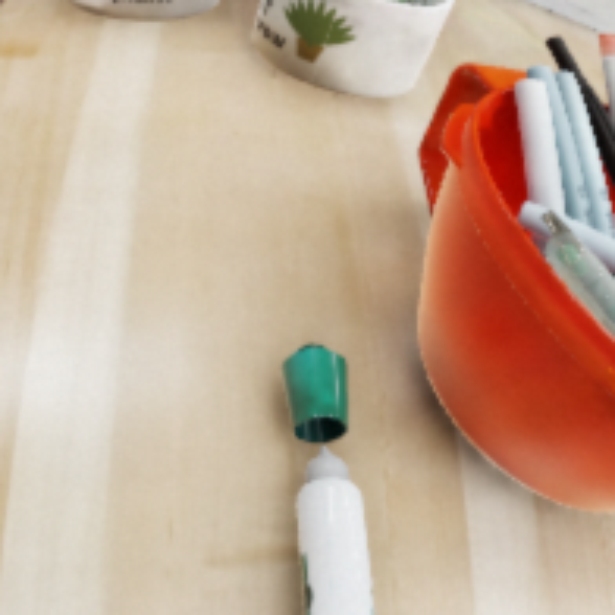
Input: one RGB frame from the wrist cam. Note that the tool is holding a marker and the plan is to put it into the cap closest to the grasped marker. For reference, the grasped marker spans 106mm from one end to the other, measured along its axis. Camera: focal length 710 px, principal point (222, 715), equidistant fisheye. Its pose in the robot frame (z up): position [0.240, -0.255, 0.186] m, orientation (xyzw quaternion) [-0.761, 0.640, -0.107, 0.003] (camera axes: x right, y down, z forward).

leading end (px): (323, 446)
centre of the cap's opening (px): (320, 430)
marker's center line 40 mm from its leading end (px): (336, 577)
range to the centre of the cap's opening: 20.1 cm
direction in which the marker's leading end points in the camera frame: [-0.02, -0.98, 0.22]
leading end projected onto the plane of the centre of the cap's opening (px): (322, 433)
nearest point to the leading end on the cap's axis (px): (322, 443)
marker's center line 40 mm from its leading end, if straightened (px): (335, 582)
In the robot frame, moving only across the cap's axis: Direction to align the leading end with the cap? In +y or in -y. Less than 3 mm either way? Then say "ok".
ok
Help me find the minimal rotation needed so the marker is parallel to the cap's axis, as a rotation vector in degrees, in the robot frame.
[1, -5, 1]
